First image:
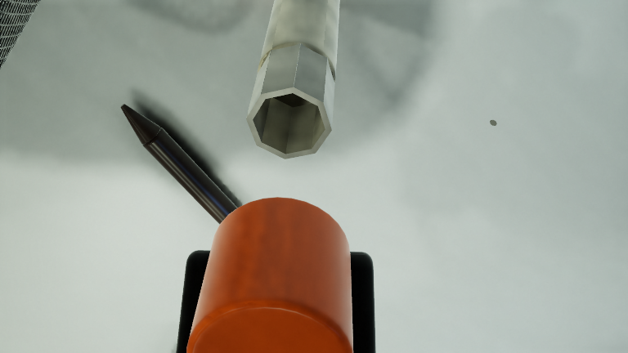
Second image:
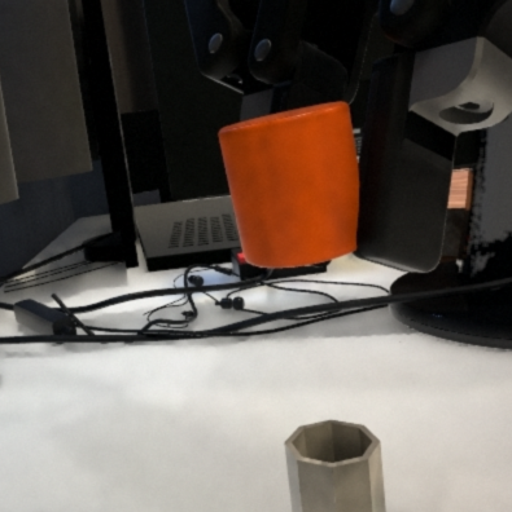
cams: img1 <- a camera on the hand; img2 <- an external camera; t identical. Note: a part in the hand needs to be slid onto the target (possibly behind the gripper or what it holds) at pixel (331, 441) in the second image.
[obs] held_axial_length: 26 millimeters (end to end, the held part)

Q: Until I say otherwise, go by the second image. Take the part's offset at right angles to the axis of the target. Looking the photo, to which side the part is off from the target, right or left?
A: Left

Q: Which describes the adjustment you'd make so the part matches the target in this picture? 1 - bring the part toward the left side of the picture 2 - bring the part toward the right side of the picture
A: 2

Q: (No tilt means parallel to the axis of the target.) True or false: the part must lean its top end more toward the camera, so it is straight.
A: False

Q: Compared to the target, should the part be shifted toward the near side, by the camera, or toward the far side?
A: Toward the near side, 2 mm.

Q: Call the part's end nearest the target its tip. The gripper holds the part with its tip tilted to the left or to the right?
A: The tip is tilted to the right.

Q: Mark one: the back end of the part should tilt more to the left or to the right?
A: right
